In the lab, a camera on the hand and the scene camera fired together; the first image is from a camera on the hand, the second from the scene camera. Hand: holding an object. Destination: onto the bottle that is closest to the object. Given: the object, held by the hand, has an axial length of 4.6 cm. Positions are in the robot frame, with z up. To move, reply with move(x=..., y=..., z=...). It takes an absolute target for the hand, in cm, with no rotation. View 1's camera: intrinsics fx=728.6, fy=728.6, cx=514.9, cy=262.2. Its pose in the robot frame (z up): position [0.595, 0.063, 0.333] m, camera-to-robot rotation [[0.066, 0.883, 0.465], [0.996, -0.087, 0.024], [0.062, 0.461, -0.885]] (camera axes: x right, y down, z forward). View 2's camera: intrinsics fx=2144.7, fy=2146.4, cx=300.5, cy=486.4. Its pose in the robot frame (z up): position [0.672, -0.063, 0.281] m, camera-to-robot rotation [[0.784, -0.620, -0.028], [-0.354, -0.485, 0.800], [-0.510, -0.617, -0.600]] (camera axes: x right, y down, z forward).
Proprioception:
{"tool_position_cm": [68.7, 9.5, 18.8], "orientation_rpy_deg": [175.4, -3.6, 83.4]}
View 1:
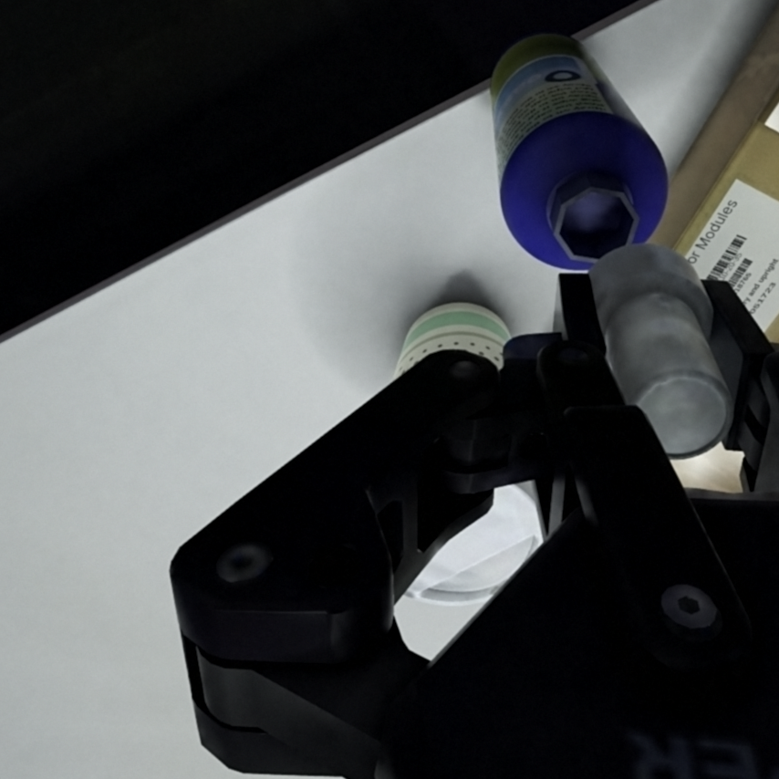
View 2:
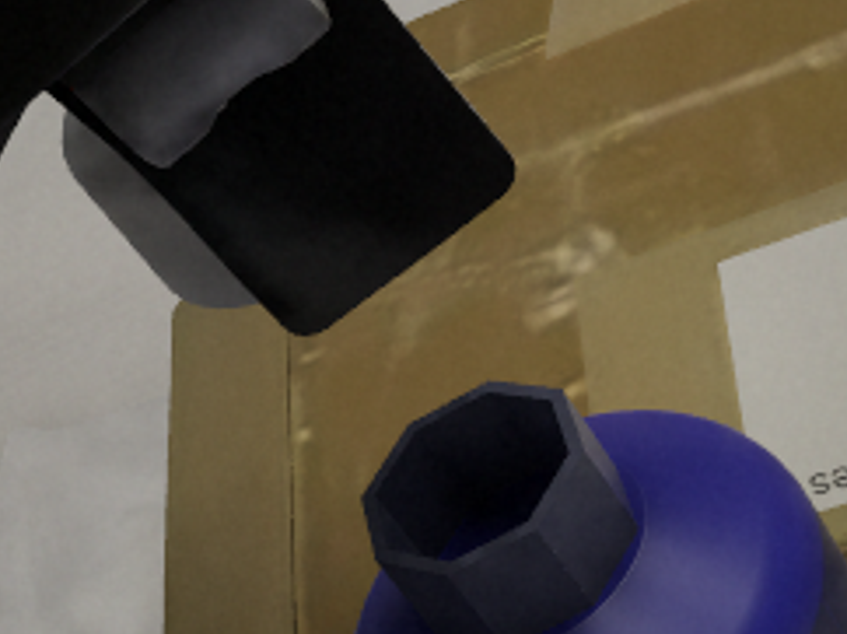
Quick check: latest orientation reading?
[175.4, -3.6, 83.4]
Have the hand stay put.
move(x=68.7, y=9.5, z=18.8)
